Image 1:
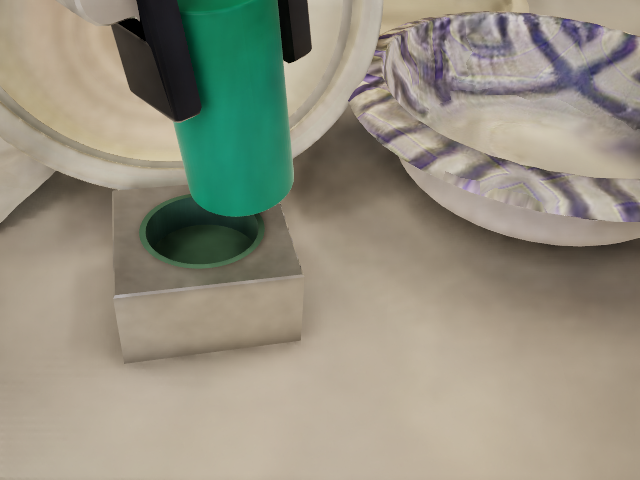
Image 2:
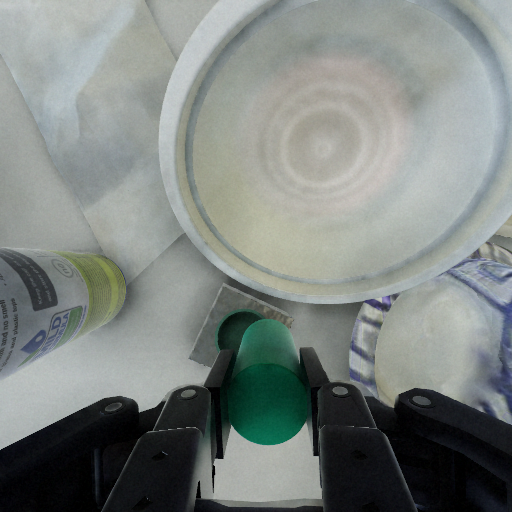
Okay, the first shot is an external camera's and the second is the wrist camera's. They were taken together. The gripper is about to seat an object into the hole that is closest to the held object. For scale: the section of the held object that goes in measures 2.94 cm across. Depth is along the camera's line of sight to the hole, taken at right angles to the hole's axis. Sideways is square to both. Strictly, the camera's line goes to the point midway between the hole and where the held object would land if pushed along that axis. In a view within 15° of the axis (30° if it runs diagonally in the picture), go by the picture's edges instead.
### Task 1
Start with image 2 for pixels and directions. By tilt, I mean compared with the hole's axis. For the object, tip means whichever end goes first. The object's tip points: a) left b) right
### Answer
b
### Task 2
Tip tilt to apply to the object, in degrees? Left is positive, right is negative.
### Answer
+10°
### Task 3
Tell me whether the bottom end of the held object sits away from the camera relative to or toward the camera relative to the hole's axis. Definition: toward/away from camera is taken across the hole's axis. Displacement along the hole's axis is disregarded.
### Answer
Away
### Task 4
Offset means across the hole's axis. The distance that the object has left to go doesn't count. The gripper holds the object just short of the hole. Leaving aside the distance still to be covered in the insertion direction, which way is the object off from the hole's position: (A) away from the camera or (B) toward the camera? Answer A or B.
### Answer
A
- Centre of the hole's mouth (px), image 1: (202, 228)
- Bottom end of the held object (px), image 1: (241, 180)
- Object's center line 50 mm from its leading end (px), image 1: (215, 17)
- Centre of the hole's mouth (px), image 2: (243, 337)
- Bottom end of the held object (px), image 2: (267, 344)
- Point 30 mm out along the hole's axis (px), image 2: (248, 354)
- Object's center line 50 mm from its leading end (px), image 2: (267, 391)
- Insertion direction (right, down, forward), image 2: [-0.12, 0.02, 0.99]
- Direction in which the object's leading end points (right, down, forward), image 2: [0.05, -0.03, 1.00]
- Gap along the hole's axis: 12 mm
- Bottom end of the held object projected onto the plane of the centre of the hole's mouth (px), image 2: (264, 338)
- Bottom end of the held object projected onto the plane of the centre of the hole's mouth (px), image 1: (242, 214)
